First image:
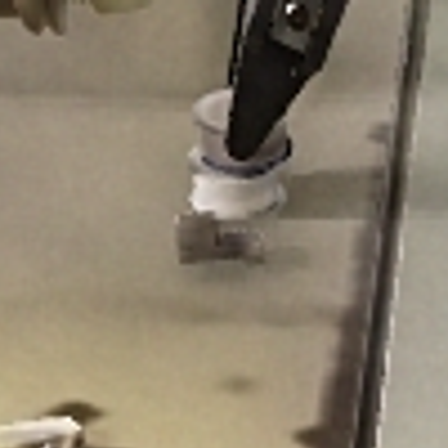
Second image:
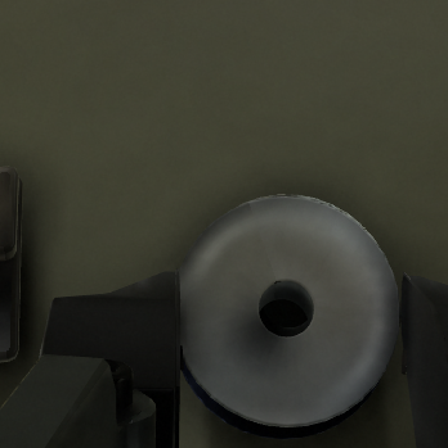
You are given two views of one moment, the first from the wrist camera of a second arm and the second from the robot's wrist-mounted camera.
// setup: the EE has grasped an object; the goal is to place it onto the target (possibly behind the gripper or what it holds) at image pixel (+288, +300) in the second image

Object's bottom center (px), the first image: (245, 151)
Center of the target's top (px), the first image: (234, 157)
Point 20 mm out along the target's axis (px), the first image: (226, 77)
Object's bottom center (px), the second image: (281, 326)
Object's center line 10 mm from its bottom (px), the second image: (286, 309)
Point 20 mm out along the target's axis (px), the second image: (302, 269)
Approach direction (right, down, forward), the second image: [-0.03, 0.39, 0.92]
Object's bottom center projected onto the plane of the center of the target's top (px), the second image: (280, 329)
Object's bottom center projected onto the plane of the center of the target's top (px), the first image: (246, 158)
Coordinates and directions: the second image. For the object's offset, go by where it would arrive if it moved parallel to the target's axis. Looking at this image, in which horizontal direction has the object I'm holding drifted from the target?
To the left.
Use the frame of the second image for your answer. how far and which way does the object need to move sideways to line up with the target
1.0 mm right
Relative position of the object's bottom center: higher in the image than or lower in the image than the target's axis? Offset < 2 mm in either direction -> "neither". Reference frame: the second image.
Lower
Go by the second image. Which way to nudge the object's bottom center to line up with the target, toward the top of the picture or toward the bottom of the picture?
Up
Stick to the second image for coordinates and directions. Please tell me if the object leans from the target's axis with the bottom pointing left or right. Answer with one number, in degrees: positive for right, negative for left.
1
